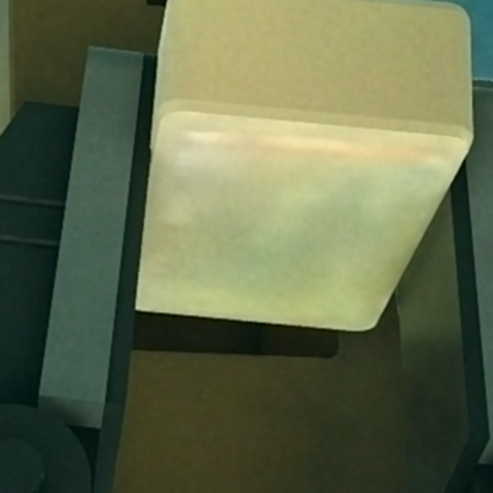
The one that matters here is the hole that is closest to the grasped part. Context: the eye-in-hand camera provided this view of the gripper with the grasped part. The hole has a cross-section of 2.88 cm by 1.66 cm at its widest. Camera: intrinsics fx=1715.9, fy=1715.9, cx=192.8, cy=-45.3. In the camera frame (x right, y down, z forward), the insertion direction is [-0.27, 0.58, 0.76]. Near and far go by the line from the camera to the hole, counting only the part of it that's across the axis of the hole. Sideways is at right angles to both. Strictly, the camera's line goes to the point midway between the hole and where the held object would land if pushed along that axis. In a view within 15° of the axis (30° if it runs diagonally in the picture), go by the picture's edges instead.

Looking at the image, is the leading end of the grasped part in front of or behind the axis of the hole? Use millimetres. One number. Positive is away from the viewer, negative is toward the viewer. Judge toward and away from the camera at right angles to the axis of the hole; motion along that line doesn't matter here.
-7.5
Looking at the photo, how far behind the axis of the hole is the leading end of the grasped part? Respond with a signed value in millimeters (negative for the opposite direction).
-7.5
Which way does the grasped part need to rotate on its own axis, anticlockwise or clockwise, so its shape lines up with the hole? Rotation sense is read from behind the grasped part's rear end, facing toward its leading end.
Anticlockwise
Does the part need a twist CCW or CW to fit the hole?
It needs an 8° twist CCW.
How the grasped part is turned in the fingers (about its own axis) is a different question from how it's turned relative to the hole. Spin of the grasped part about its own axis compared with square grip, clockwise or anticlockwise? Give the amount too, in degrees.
0°
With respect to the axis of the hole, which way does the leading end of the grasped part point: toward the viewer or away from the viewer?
Away
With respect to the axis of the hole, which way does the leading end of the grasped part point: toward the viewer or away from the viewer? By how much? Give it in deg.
Away, 7°
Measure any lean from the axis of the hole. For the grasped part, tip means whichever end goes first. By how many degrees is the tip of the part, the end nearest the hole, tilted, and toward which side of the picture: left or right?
7° to the right
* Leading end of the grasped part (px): [247, 264]
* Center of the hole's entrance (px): [215, 286]
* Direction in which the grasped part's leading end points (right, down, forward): [-0.10, 0.57, 0.82]
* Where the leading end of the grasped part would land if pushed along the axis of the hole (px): [195, 343]
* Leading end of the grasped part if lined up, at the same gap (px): [267, 205]
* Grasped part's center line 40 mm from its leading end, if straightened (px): [386, 57]
